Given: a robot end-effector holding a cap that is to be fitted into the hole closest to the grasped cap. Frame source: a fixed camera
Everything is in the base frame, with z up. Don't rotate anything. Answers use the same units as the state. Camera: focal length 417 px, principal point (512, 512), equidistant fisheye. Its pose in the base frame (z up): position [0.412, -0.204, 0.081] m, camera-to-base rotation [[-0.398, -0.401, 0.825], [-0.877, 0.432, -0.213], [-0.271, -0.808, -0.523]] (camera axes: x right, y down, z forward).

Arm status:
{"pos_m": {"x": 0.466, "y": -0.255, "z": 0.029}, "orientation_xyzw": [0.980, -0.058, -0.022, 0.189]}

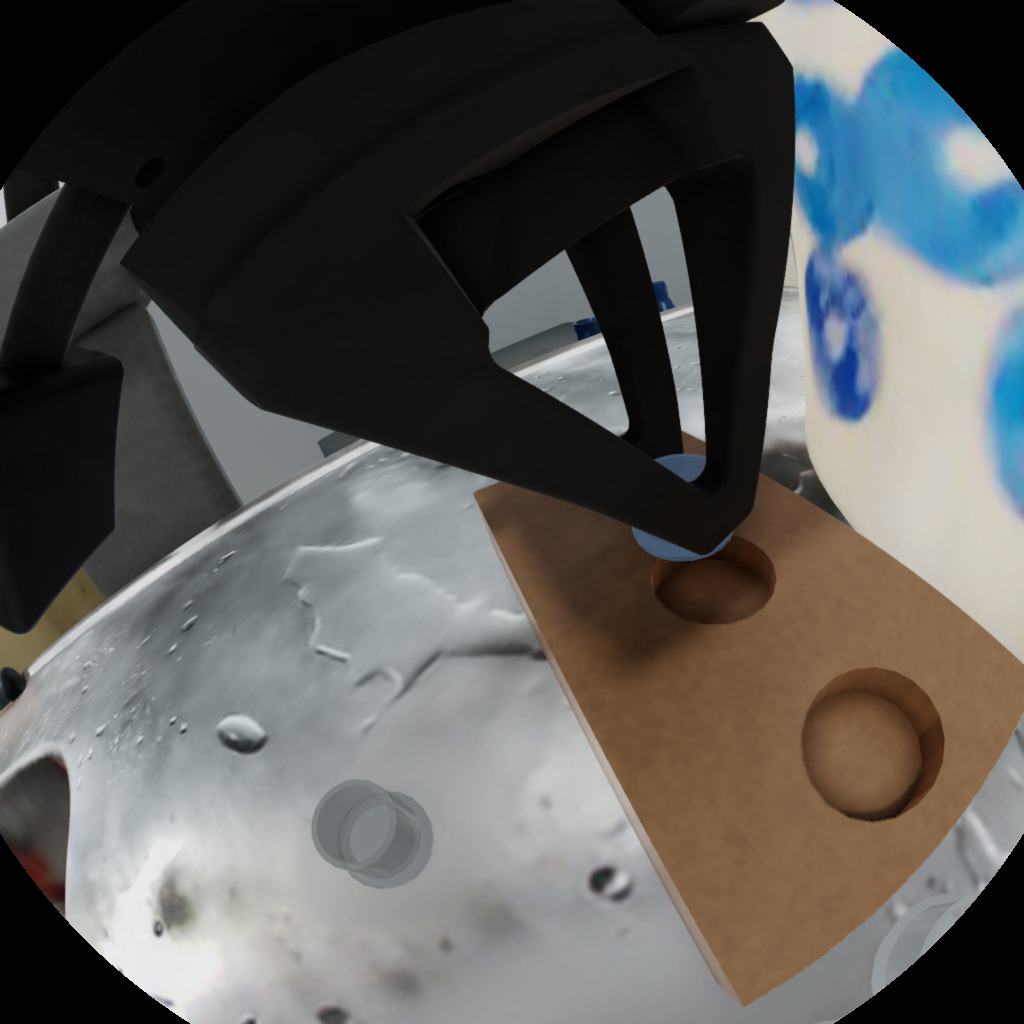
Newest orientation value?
[0.980, -0.058, -0.022, 0.189]
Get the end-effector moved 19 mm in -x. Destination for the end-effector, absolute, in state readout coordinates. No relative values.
{"x": 0.447, "y": -0.255, "z": 0.029}
